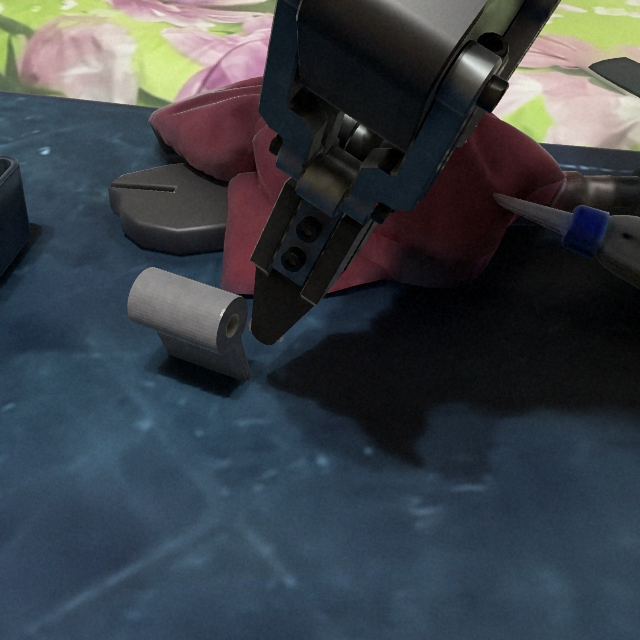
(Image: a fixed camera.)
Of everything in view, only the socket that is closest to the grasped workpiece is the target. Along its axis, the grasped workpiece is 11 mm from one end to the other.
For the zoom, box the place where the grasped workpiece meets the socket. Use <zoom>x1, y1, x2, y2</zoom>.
<zoom>200, 260, 300, 360</zoom>
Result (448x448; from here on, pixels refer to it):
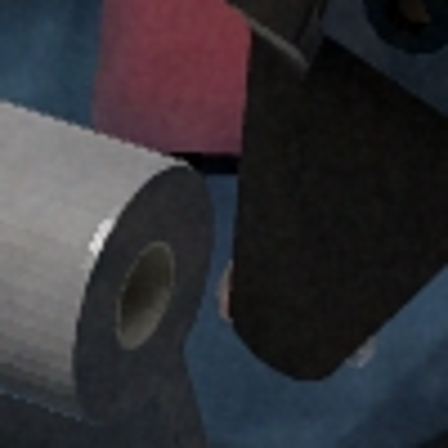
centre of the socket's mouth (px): (145, 295)
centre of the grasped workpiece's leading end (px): (229, 268)
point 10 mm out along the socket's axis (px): (284, 343)
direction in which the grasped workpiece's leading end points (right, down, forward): [-0.84, -0.50, 0.20]
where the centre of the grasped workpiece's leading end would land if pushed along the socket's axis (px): (188, 254)
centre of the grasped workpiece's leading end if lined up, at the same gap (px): (186, 309)
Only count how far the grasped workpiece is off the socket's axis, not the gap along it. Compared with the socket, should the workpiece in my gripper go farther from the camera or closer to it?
It should go closer to the camera.
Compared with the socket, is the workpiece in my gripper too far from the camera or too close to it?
It's too far from the camera.
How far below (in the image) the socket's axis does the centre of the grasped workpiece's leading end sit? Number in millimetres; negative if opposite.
-3.4
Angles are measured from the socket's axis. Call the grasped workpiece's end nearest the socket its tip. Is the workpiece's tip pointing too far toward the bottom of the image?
No
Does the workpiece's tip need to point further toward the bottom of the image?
Yes
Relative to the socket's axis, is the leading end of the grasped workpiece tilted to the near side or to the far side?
near side
